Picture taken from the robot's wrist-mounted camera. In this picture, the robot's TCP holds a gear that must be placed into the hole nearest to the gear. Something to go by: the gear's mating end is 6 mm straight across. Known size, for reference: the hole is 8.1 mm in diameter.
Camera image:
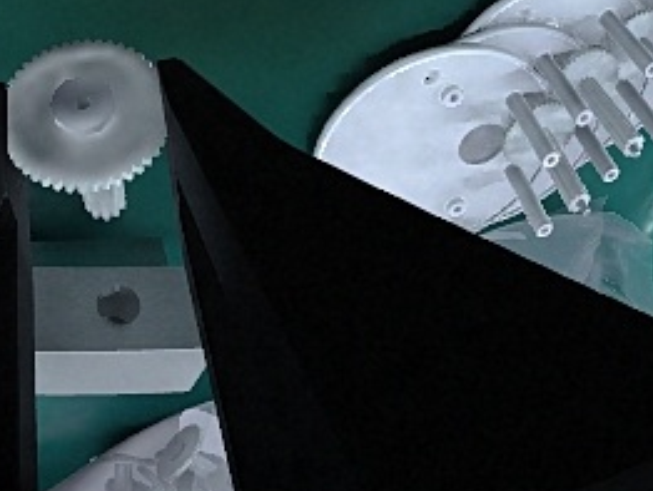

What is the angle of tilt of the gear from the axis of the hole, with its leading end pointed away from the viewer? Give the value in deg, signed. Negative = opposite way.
5
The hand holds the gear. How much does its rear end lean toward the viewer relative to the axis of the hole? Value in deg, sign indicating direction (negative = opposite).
5
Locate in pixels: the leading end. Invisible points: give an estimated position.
(105, 202)
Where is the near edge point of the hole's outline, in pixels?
(114, 325)
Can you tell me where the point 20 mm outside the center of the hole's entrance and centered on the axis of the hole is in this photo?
(129, 261)
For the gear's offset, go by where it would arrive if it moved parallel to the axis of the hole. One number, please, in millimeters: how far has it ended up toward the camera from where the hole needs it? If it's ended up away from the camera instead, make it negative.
-2.1 mm
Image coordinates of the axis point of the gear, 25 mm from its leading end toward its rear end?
(84, 113)
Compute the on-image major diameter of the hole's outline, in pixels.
45 px
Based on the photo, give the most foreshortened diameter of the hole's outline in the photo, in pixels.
40 px
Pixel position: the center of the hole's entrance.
(118, 305)
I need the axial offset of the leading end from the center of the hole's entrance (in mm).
34.1 mm
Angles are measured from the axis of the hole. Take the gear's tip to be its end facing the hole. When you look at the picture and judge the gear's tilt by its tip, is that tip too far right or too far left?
The tip is too far right.
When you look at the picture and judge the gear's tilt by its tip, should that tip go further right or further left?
The tip should go further left.
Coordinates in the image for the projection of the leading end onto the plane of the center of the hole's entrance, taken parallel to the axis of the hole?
(92, 289)
